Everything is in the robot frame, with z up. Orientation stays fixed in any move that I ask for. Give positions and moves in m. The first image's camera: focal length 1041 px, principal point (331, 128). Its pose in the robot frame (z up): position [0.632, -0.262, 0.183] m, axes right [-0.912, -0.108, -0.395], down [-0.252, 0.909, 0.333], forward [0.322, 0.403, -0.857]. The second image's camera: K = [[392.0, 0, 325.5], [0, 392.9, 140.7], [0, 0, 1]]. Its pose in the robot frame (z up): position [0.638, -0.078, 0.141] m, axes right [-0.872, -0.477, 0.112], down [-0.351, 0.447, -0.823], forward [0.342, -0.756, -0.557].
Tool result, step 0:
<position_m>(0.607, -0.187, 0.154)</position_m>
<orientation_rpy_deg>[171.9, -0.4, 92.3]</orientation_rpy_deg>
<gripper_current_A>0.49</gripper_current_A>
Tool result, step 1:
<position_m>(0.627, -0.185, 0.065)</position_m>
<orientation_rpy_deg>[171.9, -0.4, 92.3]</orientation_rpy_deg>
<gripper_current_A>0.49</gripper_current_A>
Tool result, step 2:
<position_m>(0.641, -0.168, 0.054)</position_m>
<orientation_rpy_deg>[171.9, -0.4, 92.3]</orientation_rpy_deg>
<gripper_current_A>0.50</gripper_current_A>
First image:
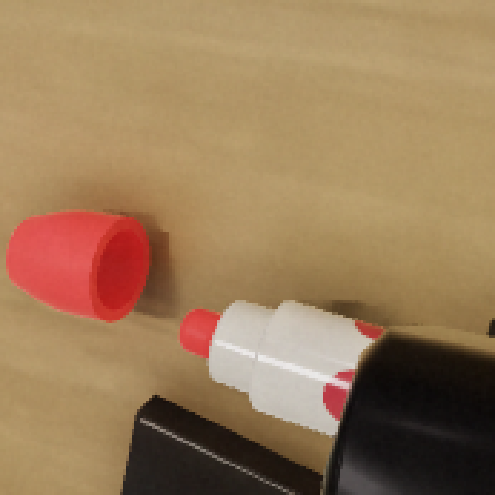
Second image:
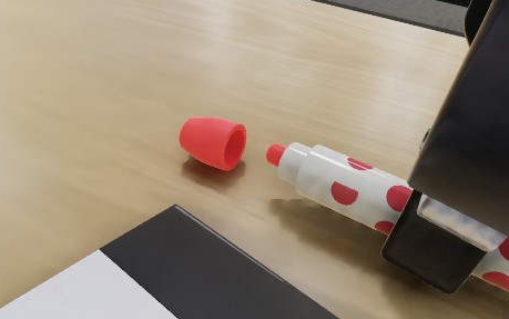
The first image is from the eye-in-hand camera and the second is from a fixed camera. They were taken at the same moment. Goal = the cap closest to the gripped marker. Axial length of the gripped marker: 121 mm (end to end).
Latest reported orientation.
[171.9, -0.4, 92.3]
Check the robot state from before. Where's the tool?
(0.641, -0.168, 0.054)
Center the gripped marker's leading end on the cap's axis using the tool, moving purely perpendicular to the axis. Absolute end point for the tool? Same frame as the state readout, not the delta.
(0.642, -0.172, 0.048)
